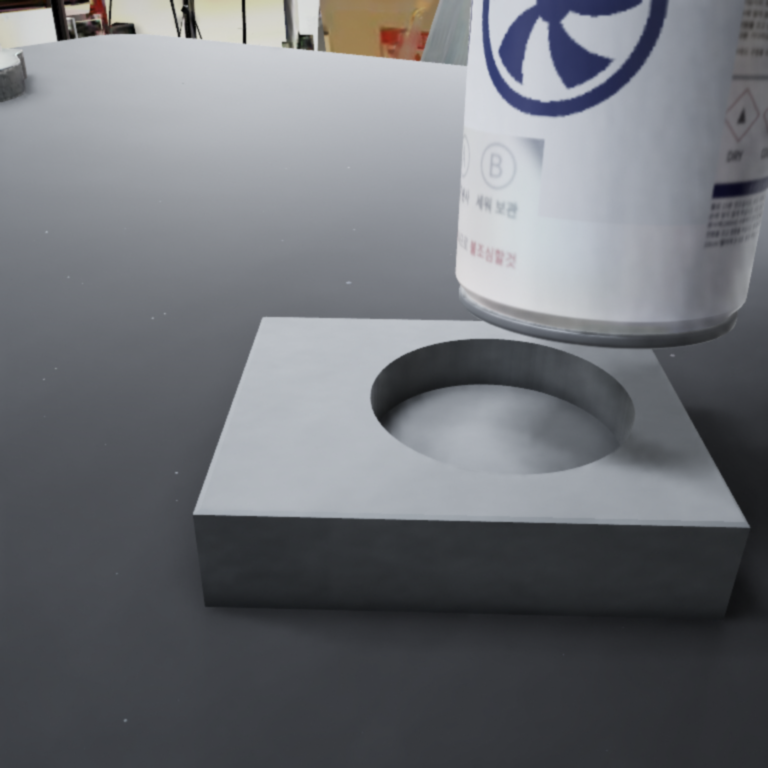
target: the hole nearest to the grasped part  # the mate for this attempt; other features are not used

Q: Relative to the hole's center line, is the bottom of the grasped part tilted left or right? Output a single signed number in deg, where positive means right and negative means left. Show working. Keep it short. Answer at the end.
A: Bottom at (592, 305)
50 mm back along its center line: (622, 59)
If it were straight, that would be at (628, 62)
The difference has a component of 5.0 px left
At about 5.38 px/mm, that's 5.0 / 5.38 = 0.9 mm
Its back end leans asin(0.9 / 50) = 1° that way, so its bottom points right
Answer: 1
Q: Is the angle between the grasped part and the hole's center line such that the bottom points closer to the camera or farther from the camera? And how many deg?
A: 8° closer
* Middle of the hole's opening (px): (500, 397)
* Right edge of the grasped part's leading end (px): (734, 316)
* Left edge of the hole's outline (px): (373, 382)
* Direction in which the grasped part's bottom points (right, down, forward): [-0.02, 0.93, 0.37]
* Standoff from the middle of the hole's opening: 24.8 mm
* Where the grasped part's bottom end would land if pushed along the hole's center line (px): (578, 403)
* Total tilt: 8°
